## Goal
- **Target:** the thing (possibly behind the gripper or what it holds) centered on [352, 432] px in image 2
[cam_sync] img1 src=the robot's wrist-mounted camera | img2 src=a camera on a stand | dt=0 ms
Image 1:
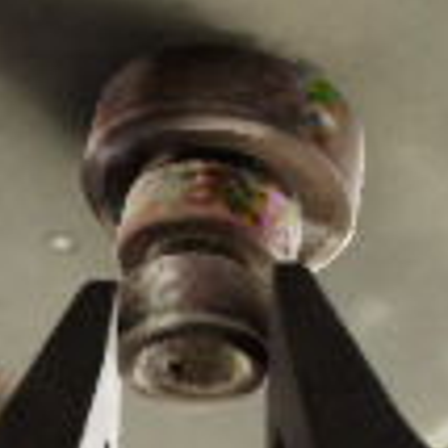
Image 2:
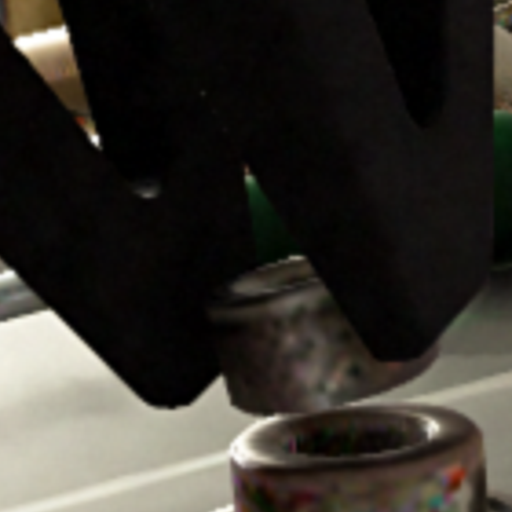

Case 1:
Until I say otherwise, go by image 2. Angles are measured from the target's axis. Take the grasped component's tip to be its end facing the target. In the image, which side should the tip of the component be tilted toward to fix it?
Left
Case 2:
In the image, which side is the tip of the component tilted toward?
Right
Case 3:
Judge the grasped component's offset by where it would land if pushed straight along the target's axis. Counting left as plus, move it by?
-0.9 mm
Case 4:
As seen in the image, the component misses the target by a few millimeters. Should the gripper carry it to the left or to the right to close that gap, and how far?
To the right, 0.9 mm
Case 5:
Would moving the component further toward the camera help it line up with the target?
No
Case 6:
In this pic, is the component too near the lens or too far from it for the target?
Too near
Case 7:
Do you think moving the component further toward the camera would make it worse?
Yes
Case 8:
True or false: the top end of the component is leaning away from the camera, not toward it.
True
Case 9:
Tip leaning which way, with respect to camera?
Toward the camera.
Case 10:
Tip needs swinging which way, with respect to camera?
Away from the camera.
